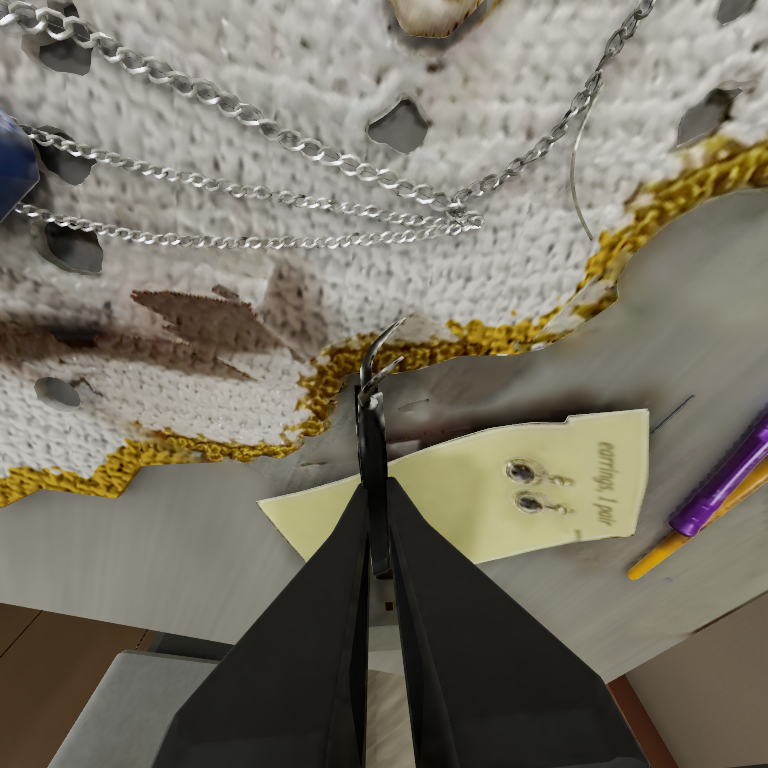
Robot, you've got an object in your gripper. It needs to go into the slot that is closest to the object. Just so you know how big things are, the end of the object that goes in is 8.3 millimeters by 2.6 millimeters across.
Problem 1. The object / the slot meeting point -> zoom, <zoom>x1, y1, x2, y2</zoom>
<zoom>320, 500, 420, 600</zoom>
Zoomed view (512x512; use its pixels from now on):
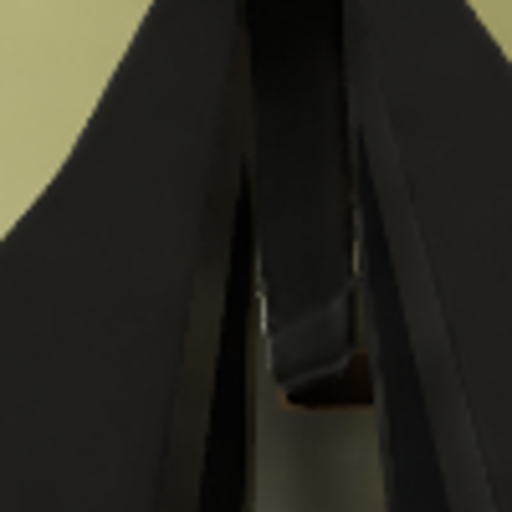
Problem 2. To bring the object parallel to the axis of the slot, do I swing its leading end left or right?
left
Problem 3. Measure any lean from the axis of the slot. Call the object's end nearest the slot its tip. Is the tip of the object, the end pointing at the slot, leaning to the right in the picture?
Yes
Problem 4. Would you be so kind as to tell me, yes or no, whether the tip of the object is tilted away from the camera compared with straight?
Yes
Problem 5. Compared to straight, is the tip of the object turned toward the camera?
No
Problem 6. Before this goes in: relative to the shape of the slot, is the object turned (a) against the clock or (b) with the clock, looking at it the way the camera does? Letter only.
a
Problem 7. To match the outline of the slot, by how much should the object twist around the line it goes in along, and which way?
Clockwise, 10°.
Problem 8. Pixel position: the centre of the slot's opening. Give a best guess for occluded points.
x=341, y=380
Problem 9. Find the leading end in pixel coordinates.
x=313, y=377
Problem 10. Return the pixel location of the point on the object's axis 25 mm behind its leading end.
x=304, y=236
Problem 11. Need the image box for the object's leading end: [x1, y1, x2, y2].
[277, 359, 348, 395]
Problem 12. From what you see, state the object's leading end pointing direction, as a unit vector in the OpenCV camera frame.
[0.02, 0.83, 0.55]
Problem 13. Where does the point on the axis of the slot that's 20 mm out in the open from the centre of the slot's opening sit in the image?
x=352, y=244
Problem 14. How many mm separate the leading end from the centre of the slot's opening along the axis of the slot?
1.8 mm
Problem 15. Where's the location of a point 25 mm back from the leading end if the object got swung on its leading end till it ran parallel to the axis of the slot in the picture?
x=324, y=201
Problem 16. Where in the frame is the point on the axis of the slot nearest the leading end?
x=342, y=369
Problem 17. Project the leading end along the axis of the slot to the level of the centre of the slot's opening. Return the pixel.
x=312, y=388
